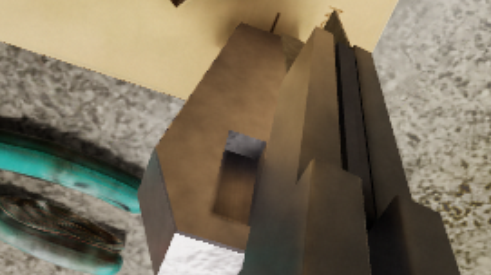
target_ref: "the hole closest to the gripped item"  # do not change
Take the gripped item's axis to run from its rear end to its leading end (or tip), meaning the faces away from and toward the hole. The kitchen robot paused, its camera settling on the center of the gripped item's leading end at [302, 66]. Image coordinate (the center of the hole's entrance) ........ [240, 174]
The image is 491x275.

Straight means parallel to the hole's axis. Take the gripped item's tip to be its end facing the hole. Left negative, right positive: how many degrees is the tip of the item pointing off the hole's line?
-5°

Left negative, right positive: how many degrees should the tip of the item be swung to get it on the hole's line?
5°

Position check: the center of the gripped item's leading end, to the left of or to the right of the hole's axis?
right

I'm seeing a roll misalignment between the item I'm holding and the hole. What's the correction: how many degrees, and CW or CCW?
5° CW

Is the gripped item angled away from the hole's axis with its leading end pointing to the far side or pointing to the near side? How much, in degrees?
near side, 12°

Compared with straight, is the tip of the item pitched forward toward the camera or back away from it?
The tip is pitched forward toward the camera.

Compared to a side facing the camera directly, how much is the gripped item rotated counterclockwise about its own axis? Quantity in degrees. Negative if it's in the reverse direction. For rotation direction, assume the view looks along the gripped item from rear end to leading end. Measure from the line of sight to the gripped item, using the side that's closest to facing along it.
19

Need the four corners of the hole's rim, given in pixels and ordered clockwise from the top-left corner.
[229, 129], [267, 142], [253, 227], [208, 213]

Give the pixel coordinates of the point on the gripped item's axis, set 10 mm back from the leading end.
[323, 30]

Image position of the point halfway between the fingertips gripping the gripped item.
[326, 70]

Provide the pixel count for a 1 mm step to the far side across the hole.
3.2

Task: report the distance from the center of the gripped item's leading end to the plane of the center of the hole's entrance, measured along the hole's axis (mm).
37.1 mm

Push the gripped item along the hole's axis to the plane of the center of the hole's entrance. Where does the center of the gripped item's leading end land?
[249, 180]

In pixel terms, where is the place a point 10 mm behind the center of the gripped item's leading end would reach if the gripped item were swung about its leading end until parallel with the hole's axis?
[318, 32]
